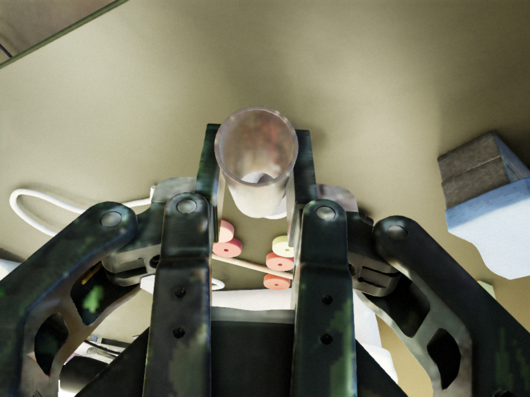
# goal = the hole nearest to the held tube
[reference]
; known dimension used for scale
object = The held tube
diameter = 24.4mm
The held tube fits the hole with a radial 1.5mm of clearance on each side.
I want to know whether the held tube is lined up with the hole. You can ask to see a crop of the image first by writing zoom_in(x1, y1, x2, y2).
zoom_in(180, 110, 340, 270)
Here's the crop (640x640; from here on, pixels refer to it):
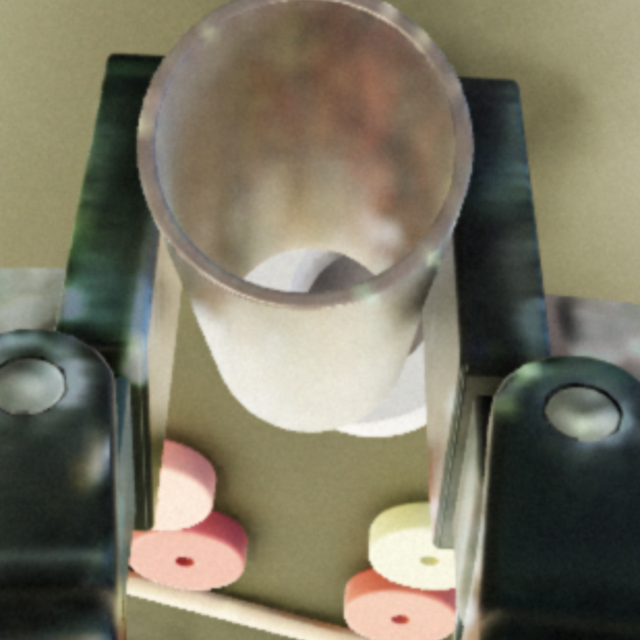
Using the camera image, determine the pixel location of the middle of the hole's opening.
[362, 300]
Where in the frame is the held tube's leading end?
[310, 334]
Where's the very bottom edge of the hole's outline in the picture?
[362, 373]
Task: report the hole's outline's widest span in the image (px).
147 px
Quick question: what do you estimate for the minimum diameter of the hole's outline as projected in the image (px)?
145 px
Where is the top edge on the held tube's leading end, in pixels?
[311, 238]
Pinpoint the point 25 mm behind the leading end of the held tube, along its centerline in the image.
[309, 299]
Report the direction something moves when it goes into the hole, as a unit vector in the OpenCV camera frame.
[0.08, 0.10, 0.99]
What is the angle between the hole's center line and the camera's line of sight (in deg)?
8°
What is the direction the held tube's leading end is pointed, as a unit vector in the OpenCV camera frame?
[-0.01, 0.14, 0.99]
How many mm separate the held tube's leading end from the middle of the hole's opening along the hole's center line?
Can't tell exactly when looking along the axis: probably 77 to 110 mm. A look from the side would help.
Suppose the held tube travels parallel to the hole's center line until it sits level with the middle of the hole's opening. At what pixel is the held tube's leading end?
[365, 395]
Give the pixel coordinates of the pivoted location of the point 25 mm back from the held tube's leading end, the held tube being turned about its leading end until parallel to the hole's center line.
[288, 309]
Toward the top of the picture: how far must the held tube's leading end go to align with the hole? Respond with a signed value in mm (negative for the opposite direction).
18
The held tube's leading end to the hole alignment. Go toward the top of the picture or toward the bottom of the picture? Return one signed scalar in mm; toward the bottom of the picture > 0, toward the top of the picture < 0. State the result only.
-18
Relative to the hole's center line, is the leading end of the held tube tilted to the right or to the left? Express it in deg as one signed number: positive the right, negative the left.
-5
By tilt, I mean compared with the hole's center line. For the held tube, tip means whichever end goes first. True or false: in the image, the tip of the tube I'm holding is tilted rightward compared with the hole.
False
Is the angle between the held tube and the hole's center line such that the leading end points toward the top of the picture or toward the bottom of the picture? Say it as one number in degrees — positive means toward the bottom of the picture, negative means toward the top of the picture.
3
